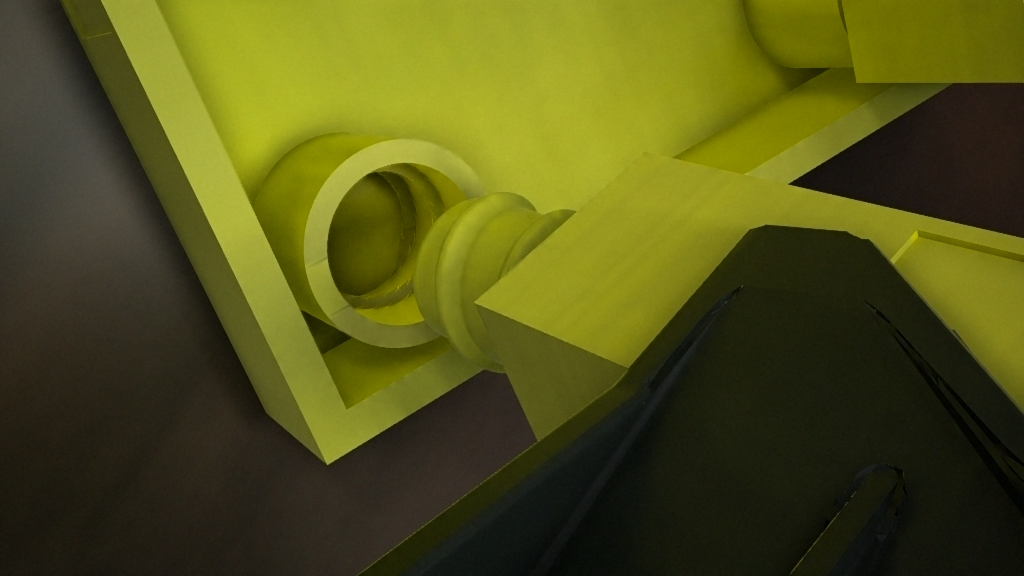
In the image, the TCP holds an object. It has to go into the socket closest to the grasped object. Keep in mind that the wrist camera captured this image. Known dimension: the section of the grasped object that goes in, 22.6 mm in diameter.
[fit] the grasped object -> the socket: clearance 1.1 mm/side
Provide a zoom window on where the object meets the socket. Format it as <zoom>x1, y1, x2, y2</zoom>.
<zoom>190, 0, 750, 560</zoom>
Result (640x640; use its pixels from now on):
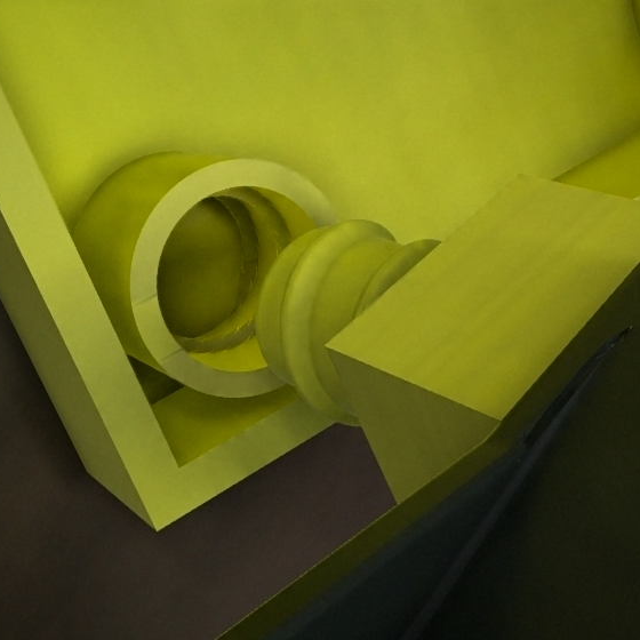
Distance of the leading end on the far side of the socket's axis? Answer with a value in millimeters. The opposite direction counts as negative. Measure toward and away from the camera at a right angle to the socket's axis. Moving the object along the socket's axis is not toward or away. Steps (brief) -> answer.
Leading end at (320, 306), socket at (245, 279)
Gap along the axis ≈ 16.5 mm
Pushed straight in, it lands at (262, 288)
Its miss has a component of 18.7 px further from the camera
Scale that way ≈ 6.77 px/mm
Offset = 18.7 / 6.77 = 2.8 mm
Answer: +2.8
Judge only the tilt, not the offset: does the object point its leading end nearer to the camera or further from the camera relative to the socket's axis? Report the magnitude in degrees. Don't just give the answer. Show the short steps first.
Leading end at (320, 306)
30 mm back along its center line: (500, 376)
If it were straight, that would be at (458, 349)
The difference has a component of 53.2 px further from the camera
At about 7.74 px/mm, that's 53.2 / 7.74 = 6.9 mm
Its back end leans asin(6.9 / 30) = 13° that way, so its leading end points nearer to the camera
Answer: 13° nearer
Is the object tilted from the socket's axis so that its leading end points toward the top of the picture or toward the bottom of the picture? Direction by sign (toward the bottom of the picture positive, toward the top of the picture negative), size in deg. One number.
-3
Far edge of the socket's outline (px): (323, 304)
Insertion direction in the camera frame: [-0.50, -0.16, 0.85]
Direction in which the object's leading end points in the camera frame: [-0.66, -0.26, 0.71]
